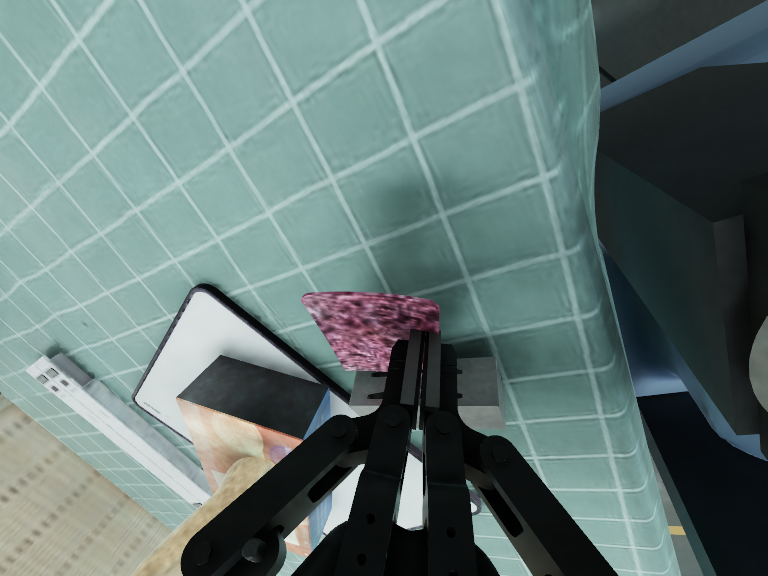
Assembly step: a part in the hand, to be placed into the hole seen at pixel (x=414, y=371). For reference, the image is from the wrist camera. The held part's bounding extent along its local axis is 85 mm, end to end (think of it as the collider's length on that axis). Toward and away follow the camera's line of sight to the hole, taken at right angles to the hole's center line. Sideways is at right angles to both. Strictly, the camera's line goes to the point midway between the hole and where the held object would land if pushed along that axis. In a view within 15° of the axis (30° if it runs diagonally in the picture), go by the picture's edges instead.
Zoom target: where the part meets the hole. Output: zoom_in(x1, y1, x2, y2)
zoom_in(250, 210, 540, 500)
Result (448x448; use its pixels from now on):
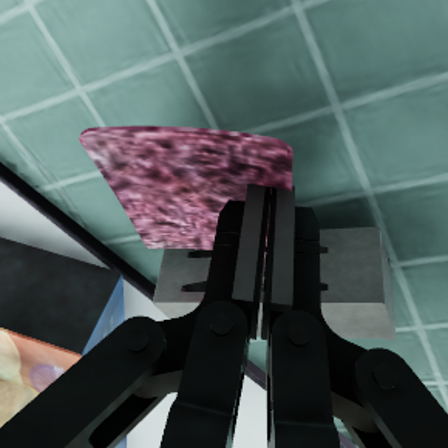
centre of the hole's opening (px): [254, 249]
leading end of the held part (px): [217, 251]
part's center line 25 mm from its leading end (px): [209, 226]
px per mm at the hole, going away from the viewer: 2.2
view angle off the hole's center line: 33°
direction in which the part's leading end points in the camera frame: [0.12, 0.56, 0.82]
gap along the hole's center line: 0.7 cm
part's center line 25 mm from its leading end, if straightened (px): [192, 218]
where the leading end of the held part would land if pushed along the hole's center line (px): [223, 259]
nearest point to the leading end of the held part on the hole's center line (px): [249, 241]

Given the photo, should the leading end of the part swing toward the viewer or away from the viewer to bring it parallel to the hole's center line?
toward

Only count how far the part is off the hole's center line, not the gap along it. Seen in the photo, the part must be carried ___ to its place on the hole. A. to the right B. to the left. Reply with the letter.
A

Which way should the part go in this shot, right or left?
It should go right.

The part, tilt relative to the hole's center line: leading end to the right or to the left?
left

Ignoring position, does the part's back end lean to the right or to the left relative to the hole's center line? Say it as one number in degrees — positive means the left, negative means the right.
-8
